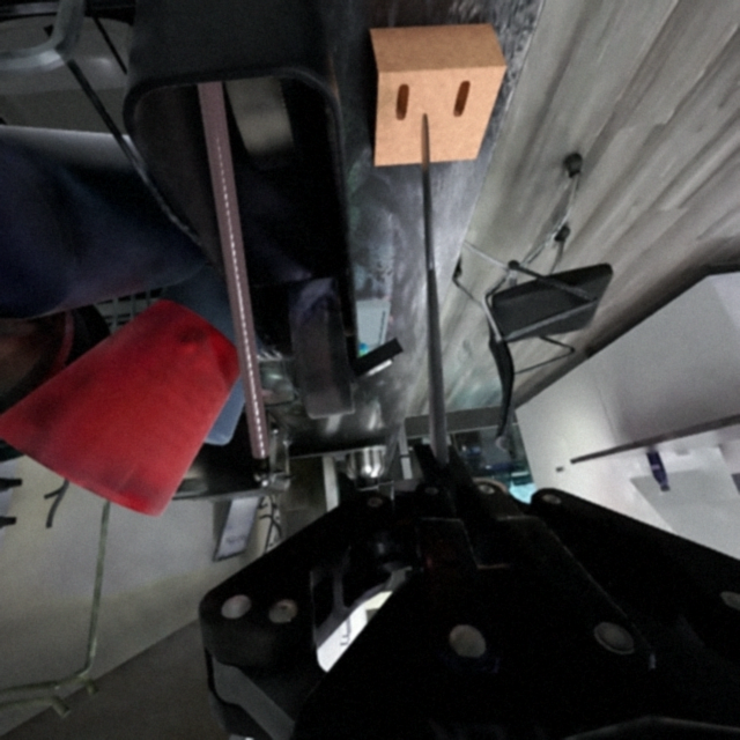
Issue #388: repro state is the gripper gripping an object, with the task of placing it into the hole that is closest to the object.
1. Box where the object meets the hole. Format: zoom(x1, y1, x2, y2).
zoom(300, 0, 550, 250)
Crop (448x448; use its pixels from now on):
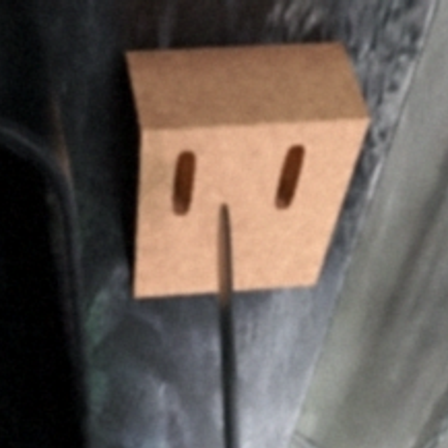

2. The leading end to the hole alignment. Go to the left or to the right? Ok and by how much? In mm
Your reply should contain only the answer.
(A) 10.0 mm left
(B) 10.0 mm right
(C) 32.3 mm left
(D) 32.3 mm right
A

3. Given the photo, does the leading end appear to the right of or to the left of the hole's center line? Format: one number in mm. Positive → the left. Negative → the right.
-10.0

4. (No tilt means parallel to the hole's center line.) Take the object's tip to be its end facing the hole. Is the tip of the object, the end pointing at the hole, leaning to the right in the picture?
Yes

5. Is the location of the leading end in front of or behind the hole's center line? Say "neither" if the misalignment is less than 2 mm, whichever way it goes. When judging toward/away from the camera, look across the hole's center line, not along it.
in front

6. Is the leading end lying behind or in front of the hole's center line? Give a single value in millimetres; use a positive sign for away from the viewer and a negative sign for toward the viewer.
-5.9

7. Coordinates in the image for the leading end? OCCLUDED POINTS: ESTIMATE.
x=222, y=211

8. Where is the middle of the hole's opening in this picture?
x=183, y=184

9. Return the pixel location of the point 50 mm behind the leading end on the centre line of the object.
x=227, y=336

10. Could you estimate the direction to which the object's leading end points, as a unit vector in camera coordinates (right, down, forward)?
[0.01, -0.94, 0.34]

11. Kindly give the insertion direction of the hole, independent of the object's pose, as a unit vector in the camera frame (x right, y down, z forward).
[-0.12, -0.93, 0.34]

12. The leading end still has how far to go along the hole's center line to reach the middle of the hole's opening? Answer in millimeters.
25.3 mm

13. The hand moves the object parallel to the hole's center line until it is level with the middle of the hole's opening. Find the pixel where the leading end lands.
x=208, y=156

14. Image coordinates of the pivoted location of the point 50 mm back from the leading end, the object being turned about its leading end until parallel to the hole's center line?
x=251, y=335
